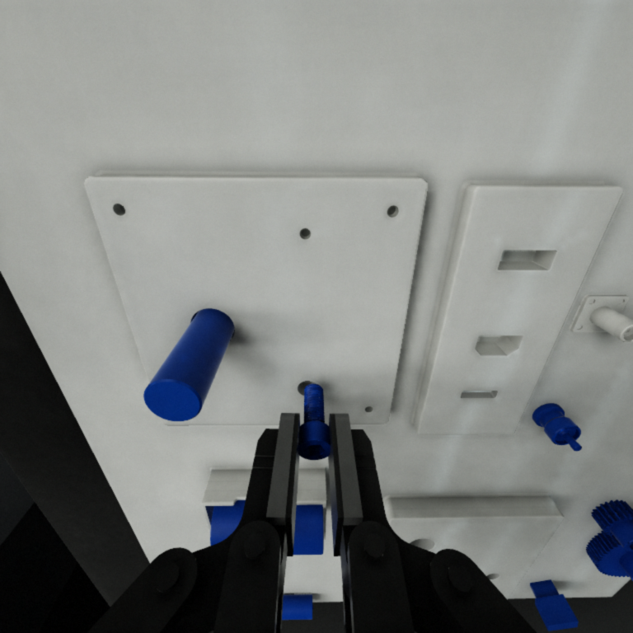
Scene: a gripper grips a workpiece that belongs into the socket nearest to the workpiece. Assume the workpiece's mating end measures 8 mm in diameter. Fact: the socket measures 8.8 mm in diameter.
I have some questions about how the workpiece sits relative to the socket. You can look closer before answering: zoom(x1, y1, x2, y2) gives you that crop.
zoom(270, 340, 380, 450)
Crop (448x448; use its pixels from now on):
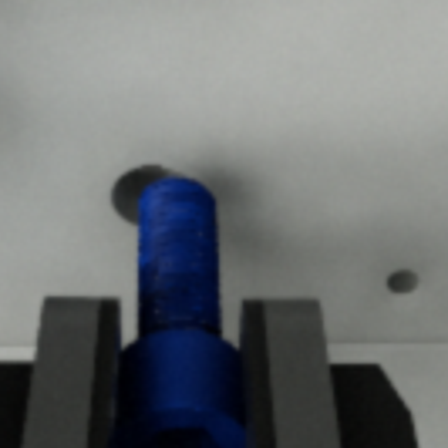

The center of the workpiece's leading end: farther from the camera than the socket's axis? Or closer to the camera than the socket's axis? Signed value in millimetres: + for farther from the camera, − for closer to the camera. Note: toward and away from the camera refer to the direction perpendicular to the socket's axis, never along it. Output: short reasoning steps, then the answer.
Leading end at [177, 202], socket at [152, 197]
Gap along the axis ≈ 5.7 mm
Pushed straight in, it lands at [177, 165]
Its miss has a component of 32.0 px closer to the camera
Scale that way ≈ 7.02 px/mm
Offset = 32.0 / 7.02 = 4.6 mm
Answer: -4.6

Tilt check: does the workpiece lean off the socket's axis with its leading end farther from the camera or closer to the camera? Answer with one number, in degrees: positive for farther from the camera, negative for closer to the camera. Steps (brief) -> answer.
Leading end at [177, 202]
20 mm back along its center line: [179, 368]
If it were straight, that would be at [179, 353]
The difference has a component of 16.1 px farther from the camera
At about 7.68 px/mm, that's 16.1 / 7.68 = 2.1 mm
Its tail end leans asin(2.1 / 20) = 6° that way, so its leading end points closer to the camera
Answer: -6
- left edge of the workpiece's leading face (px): [138, 202]
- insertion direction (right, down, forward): [-0.02, -0.48, 0.88]
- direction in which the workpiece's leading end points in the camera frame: [-0.02, -0.57, 0.82]
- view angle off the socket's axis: 42°
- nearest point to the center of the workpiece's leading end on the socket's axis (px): [152, 234]
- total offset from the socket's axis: 5.3 mm
